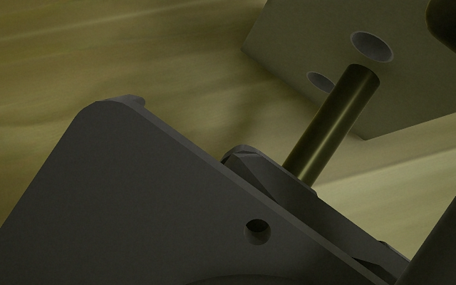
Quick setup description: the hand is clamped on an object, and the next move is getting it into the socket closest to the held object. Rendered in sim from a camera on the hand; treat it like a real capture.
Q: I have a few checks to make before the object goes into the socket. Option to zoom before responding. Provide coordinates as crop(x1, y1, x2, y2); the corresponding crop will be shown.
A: crop(220, 0, 430, 210)
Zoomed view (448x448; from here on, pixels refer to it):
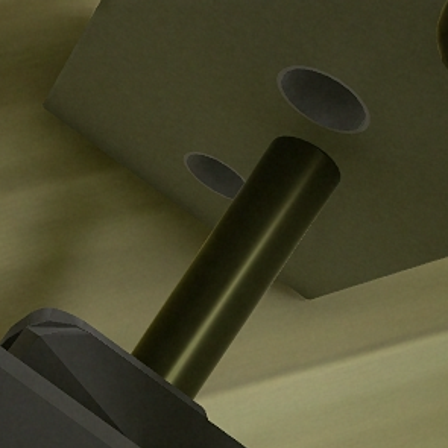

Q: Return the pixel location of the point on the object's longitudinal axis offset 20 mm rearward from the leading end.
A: [248, 250]

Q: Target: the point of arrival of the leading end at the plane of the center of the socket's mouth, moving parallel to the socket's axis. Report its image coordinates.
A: [326, 130]

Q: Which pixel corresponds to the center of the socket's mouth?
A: [322, 100]

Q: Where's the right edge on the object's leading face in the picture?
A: [341, 179]

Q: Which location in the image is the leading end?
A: [307, 159]

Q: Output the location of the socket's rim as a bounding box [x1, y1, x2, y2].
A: [280, 68, 365, 130]

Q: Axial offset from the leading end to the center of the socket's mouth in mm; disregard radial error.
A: 6.3 mm

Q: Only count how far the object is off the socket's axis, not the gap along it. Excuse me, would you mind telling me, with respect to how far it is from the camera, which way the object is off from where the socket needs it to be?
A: Too far from the camera

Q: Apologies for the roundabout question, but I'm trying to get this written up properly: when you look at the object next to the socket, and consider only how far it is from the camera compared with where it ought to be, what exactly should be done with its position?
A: Move it closer to the camera

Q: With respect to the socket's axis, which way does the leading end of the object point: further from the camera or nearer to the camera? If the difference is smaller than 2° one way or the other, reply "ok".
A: ok

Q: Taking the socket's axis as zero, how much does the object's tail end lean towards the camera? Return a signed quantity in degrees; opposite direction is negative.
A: 1
